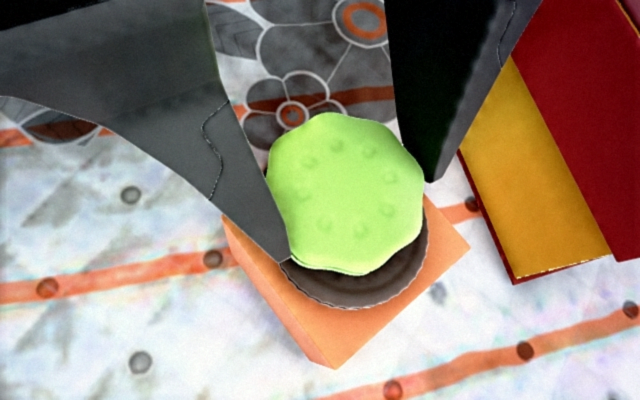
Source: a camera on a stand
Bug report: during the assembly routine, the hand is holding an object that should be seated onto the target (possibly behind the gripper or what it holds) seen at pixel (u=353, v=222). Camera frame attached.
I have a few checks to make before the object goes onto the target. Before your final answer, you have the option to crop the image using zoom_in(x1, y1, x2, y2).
zoom_in(150, 60, 460, 370)
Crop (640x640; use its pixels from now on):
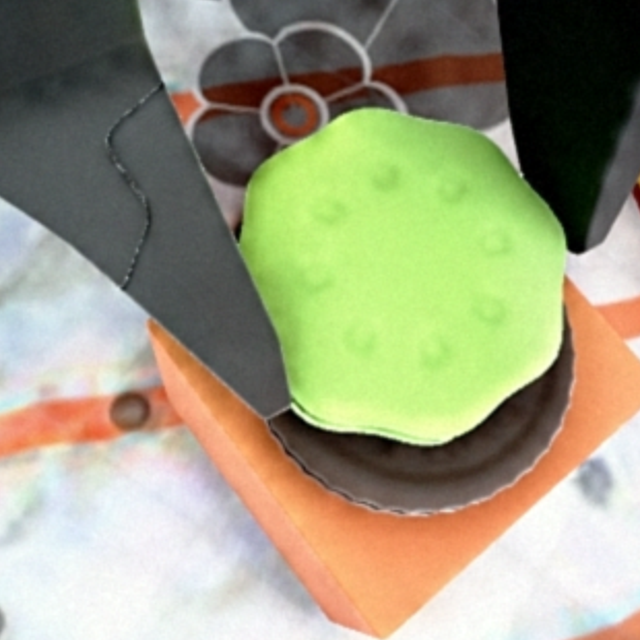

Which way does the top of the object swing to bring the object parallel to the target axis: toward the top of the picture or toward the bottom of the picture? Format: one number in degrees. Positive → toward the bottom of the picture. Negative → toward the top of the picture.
-1.1

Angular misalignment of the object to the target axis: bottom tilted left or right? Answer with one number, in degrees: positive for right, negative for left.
-0.7

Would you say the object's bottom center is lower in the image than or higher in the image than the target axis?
Higher

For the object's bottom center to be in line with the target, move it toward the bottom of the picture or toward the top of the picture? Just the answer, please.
Down

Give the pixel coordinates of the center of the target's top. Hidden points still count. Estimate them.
(419, 335)

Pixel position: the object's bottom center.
(392, 281)

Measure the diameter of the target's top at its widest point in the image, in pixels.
332 px

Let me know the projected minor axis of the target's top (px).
307 px

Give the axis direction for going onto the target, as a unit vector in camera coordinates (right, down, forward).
[-0.14, 0.34, 0.93]

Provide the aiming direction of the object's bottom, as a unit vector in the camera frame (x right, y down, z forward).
[-0.16, 0.32, 0.94]

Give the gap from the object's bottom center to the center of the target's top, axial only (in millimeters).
2.3 mm

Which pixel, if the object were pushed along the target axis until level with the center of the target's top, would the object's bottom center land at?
(389, 287)
